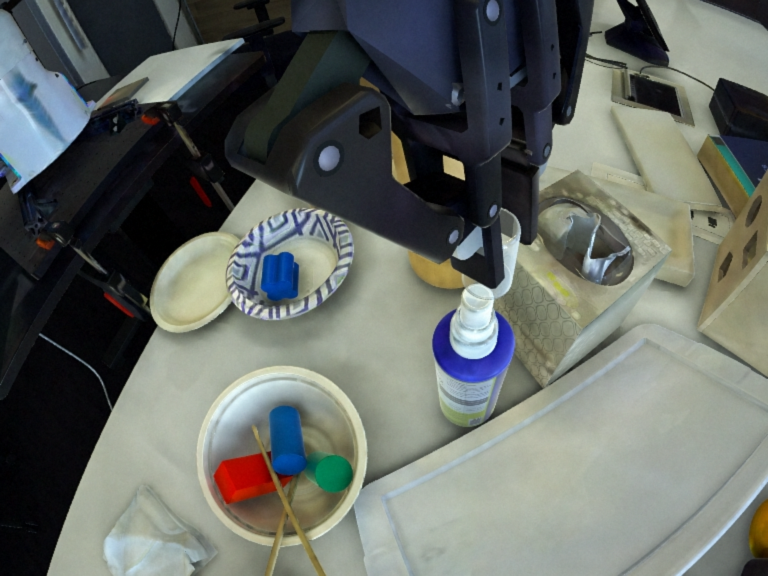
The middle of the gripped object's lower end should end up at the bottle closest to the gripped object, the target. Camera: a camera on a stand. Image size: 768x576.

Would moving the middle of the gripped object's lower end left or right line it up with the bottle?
left

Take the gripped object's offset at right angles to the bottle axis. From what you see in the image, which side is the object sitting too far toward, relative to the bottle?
The right
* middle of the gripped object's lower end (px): x=487, y=277
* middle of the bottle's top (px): x=477, y=296
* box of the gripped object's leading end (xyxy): [461, 256, 512, 300]
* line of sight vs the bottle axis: 31 degrees
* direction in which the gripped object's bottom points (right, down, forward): [0.15, 0.50, 0.85]
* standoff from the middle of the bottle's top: 18 mm
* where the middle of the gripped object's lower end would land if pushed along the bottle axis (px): x=485, y=297
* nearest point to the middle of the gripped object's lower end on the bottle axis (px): x=478, y=276
